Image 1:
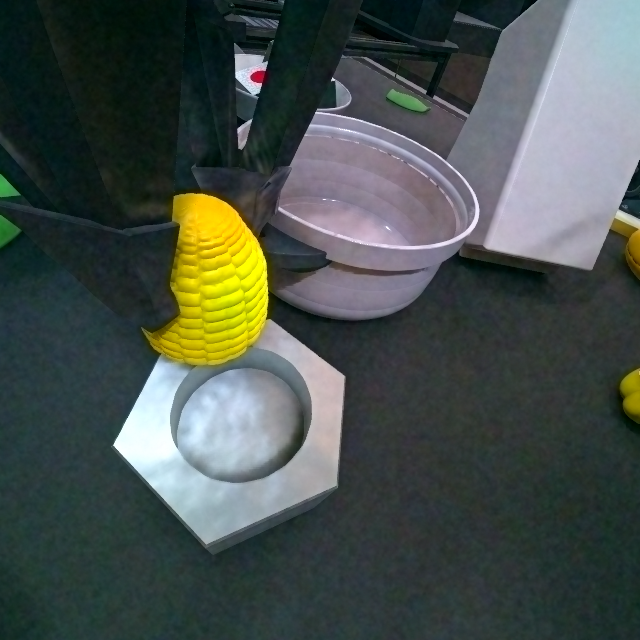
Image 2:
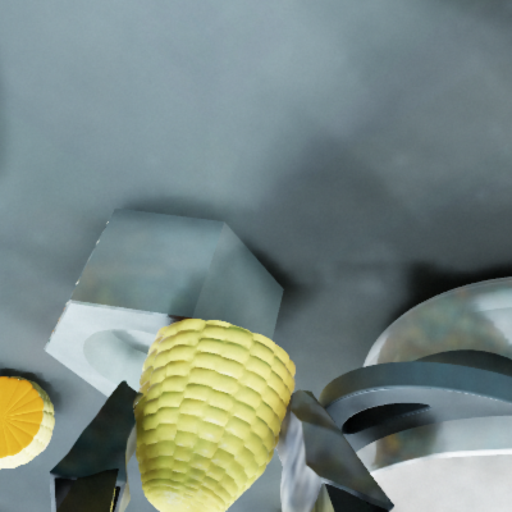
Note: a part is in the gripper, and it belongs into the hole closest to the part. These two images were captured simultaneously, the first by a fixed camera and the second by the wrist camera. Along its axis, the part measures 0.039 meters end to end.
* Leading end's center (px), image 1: (208, 315)
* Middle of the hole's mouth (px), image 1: (245, 405)
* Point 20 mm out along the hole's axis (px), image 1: (247, 370)
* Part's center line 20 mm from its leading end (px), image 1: (204, 268)
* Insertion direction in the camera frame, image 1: [-0.21, 0.61, 0.76]
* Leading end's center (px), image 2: (224, 358)
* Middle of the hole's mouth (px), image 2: (149, 367)
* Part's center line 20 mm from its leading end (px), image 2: (204, 433)
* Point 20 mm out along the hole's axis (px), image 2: (125, 433)
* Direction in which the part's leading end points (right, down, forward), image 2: [0.19, -0.75, 0.64]
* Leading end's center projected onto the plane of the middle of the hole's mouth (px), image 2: (228, 345)
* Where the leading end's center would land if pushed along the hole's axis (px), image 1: (208, 322)
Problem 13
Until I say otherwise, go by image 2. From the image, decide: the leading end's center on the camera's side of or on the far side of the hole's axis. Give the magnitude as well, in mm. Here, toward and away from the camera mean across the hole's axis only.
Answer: 25 mm to the camera's side
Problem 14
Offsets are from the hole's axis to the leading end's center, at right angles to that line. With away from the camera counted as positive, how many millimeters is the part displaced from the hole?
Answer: -25 mm
